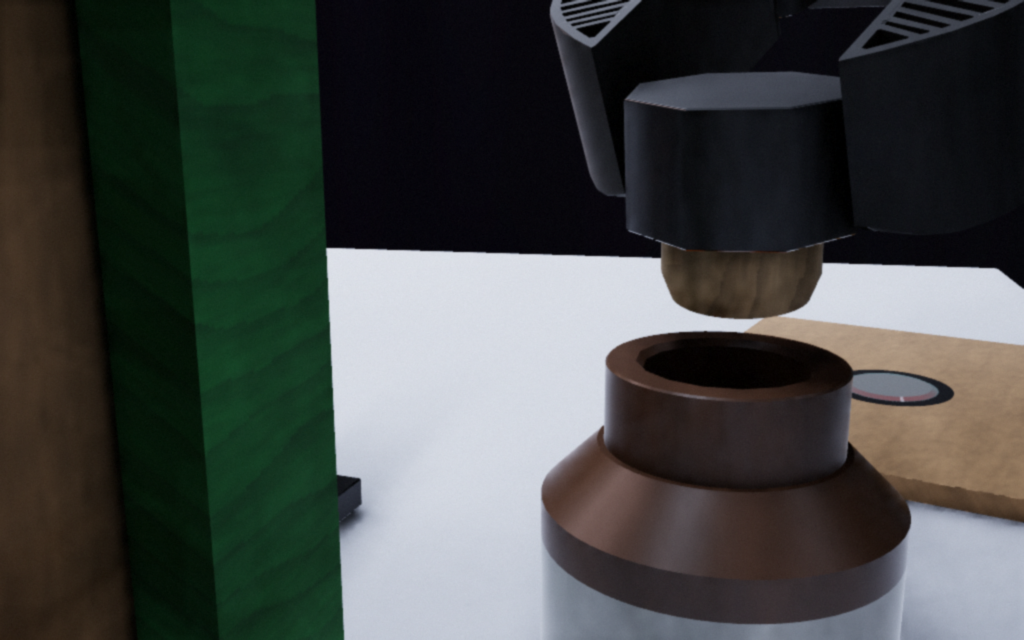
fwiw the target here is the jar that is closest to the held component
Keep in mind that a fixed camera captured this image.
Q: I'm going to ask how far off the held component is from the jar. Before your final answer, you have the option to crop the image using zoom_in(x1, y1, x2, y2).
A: zoom_in(520, 0, 970, 450)
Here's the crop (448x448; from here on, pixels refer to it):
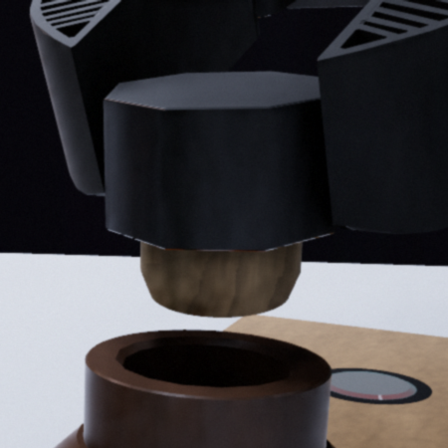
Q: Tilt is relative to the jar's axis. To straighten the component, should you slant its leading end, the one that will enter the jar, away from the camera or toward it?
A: toward
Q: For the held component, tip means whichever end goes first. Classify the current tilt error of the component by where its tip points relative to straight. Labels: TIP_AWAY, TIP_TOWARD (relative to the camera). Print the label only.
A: TIP_AWAY
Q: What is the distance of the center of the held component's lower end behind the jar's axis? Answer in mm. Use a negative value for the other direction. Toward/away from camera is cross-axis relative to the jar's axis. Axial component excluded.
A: 3.2
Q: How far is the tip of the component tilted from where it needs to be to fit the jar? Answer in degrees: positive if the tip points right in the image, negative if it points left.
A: +2°
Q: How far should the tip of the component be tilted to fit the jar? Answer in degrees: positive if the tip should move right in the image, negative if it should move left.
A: -2°
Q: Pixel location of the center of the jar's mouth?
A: (206, 359)
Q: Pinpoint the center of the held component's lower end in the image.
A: (218, 294)
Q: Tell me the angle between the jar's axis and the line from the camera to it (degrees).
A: 74°
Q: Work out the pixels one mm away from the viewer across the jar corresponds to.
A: 2.0
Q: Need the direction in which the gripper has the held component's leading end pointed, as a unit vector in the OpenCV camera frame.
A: [0.06, 0.94, 0.35]
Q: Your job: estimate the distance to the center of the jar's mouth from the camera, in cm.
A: 15.4 cm
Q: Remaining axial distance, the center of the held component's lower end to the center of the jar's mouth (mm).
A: 8.7 mm
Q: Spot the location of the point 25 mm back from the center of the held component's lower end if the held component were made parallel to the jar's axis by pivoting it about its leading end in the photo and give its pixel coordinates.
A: (228, 115)
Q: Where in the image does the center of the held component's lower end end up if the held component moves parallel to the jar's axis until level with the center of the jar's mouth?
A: (215, 354)
